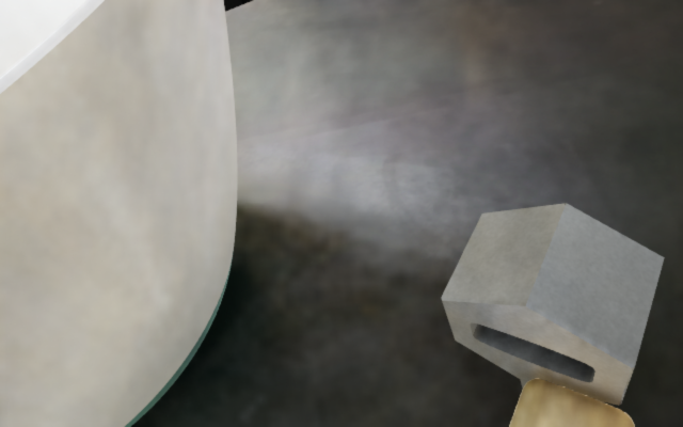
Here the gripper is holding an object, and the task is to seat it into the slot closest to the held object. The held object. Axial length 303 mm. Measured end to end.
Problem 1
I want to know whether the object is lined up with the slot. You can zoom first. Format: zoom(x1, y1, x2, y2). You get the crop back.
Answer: zoom(293, 37, 683, 427)
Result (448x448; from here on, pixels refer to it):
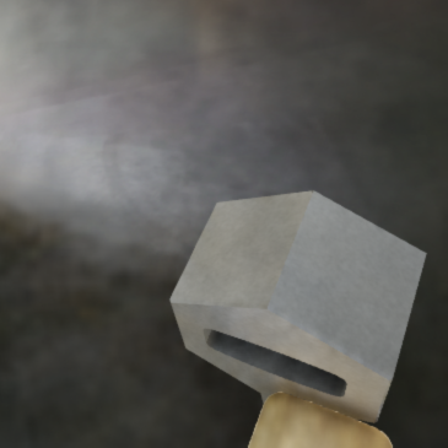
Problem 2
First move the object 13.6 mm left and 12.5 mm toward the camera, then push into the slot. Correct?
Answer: Yes. It's already straight, so go ahead.
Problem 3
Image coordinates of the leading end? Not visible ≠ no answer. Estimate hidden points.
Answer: [329, 412]
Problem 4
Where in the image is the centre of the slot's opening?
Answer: [270, 361]
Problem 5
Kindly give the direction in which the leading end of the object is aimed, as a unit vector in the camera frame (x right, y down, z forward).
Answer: [0.48, -0.77, 0.42]
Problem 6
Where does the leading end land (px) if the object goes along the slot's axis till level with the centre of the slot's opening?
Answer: [330, 408]
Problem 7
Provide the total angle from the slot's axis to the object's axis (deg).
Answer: 1
